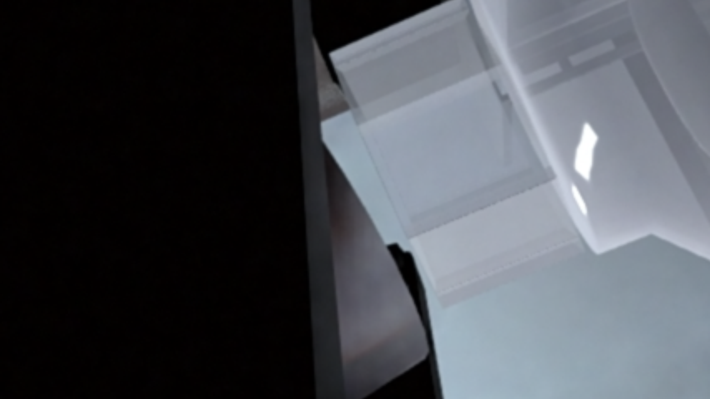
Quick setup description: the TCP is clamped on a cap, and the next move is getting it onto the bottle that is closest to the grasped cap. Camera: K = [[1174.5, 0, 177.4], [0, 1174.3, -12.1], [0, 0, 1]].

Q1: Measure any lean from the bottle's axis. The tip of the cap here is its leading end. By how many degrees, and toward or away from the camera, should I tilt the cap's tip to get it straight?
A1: 14 degrees, toward the camera.

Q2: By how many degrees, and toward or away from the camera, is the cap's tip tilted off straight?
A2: 14 degrees, away from the camera.

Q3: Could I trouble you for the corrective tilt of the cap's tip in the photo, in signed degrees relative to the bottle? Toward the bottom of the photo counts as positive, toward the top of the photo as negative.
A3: +8°

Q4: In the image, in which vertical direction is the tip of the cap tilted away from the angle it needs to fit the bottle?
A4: Up

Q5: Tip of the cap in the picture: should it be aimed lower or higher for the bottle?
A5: lower
